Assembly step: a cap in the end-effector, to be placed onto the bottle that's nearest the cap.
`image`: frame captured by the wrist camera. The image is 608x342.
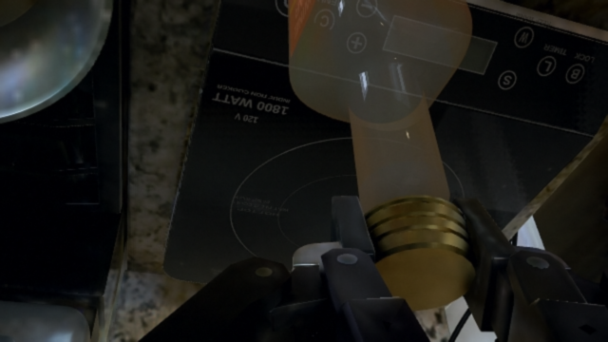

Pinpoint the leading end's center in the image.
[410, 231]

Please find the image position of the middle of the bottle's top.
[404, 201]

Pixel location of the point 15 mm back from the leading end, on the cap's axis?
[417, 276]

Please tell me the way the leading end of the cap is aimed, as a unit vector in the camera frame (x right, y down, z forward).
[0.00, -0.71, 0.70]

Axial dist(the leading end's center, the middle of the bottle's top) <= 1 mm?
No

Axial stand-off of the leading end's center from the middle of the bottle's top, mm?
5.3 mm

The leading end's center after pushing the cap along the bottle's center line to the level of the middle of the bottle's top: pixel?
[407, 216]

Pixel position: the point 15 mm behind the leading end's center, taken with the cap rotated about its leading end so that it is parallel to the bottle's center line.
[418, 278]

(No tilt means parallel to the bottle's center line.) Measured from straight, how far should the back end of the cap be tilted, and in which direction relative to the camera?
4°, away from the camera

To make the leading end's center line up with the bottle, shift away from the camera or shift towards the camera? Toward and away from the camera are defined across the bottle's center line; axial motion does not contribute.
Towards
